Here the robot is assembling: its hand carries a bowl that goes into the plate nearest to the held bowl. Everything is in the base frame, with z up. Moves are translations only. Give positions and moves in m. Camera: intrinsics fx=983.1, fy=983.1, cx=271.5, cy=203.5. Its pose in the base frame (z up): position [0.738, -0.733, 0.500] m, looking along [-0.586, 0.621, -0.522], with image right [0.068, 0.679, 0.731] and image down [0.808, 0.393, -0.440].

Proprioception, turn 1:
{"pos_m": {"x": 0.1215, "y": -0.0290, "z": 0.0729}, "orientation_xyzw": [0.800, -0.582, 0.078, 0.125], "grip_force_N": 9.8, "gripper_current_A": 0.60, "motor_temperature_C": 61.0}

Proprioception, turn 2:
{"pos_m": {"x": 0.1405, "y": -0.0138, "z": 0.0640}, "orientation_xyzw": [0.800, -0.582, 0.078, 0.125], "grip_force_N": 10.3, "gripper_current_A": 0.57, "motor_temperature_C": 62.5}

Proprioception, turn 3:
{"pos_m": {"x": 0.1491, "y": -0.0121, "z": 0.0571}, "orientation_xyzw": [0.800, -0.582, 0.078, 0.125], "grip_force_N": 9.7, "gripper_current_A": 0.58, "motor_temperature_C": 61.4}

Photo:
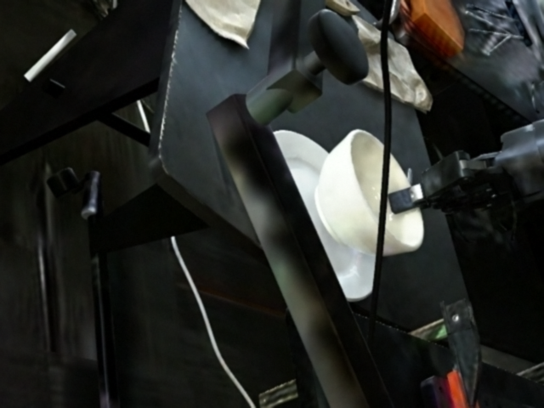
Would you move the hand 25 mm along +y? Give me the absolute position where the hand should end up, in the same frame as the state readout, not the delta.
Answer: {"x": 0.1491, "y": 0.0129, "z": 0.0571}
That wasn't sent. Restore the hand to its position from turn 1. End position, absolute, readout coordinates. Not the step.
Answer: {"x": 0.1215, "y": -0.0290, "z": 0.0729}
